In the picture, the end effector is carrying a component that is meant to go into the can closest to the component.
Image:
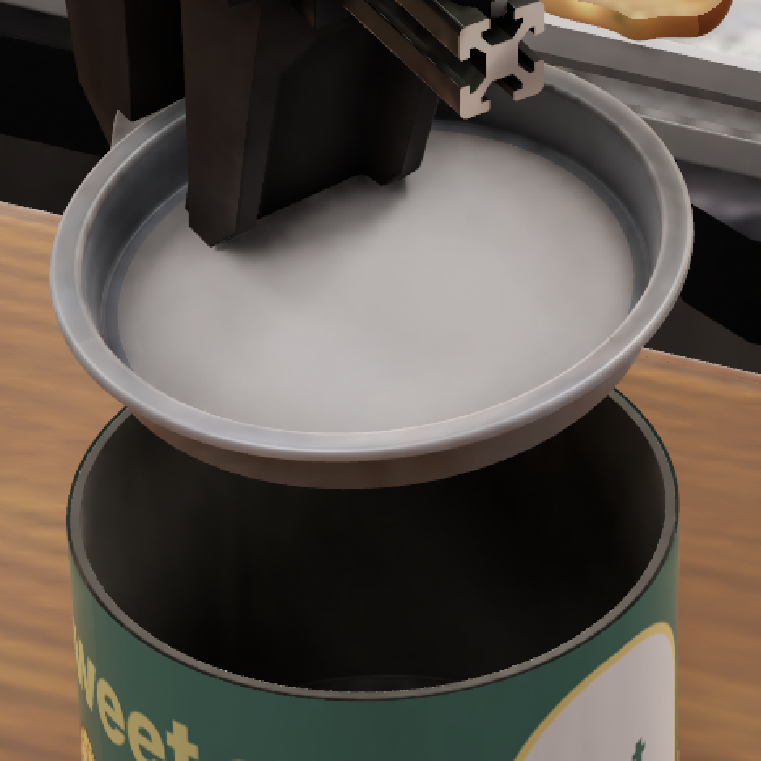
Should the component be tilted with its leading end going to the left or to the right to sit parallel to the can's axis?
left

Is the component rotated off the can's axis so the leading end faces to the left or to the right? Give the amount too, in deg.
4° right

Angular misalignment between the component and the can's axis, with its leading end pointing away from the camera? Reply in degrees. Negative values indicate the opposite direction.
3

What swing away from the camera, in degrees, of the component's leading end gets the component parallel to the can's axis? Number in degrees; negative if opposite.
-3

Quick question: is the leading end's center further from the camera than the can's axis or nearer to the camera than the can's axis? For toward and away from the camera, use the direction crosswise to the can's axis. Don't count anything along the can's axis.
further

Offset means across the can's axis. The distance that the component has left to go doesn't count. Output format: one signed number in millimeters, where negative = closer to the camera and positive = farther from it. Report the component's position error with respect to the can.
5
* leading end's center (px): (376, 302)
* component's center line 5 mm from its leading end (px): (372, 265)
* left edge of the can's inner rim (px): (78, 514)
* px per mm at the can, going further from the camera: 5.9
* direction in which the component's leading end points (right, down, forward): [0.13, 0.76, 0.64]
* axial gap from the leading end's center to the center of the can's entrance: 23 mm
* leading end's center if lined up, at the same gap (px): (367, 334)
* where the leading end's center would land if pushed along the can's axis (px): (381, 473)
